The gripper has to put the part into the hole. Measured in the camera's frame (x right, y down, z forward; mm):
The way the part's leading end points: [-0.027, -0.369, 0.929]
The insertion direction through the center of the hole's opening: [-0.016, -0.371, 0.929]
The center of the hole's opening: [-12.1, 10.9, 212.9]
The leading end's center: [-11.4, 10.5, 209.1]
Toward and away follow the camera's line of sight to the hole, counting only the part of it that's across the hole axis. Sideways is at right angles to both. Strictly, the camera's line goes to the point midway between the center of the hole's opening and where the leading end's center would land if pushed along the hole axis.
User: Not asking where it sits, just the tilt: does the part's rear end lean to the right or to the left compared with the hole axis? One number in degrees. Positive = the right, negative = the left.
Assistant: +1
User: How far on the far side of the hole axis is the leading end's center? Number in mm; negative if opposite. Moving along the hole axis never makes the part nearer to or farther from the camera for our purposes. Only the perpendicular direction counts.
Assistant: -1.9
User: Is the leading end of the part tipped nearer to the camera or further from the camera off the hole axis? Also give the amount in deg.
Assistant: 0°
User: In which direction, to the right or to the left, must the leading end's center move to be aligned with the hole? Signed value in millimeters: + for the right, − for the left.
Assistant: -0.4
